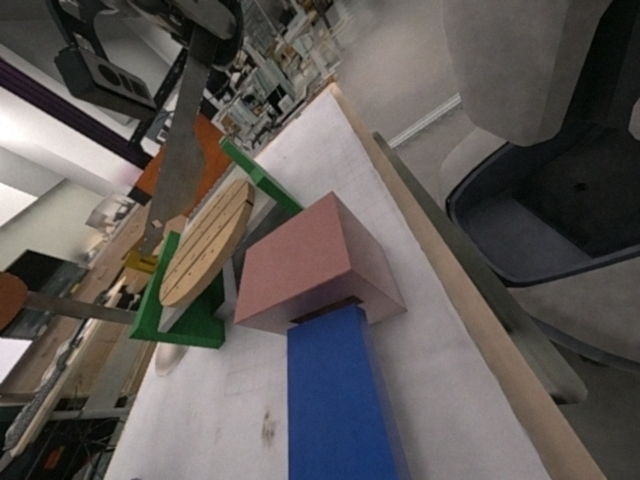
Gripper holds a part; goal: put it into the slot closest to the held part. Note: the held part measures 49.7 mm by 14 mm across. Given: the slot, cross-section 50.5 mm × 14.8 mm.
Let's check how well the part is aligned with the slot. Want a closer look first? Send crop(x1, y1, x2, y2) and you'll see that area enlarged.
crop(190, 240, 430, 480)
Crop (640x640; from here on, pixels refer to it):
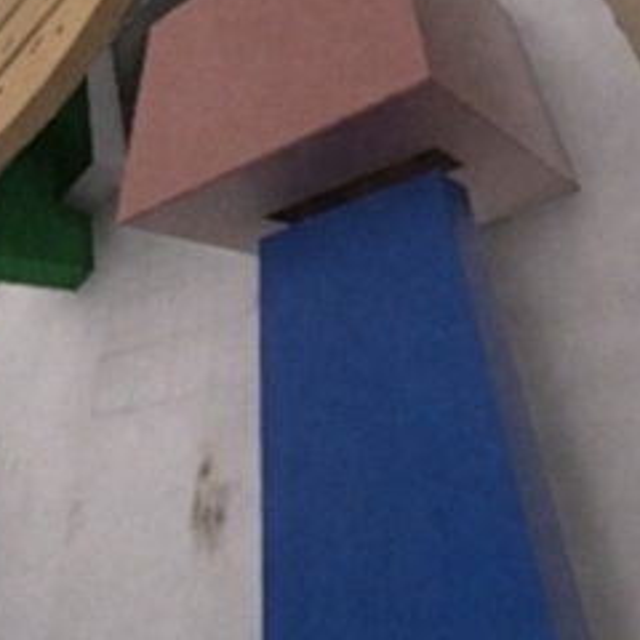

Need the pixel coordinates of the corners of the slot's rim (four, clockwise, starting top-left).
(260, 217), (435, 146), (468, 165), (300, 228)

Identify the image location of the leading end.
(358, 212)

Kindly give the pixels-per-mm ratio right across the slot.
4.2

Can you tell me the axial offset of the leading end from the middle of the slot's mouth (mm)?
4.3

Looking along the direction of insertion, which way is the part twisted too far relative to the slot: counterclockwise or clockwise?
clockwise

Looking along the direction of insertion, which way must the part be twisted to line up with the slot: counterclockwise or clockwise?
counterclockwise

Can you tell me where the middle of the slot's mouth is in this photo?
(359, 192)

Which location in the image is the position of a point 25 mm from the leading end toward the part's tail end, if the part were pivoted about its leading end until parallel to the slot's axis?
(372, 339)

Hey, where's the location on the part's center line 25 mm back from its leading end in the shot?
(374, 338)

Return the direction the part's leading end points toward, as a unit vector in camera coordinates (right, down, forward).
[-0.12, -0.74, 0.66]

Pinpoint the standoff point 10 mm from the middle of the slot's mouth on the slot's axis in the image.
(365, 236)

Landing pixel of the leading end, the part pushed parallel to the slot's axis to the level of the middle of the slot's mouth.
(355, 194)

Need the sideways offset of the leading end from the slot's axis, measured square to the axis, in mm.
1.2
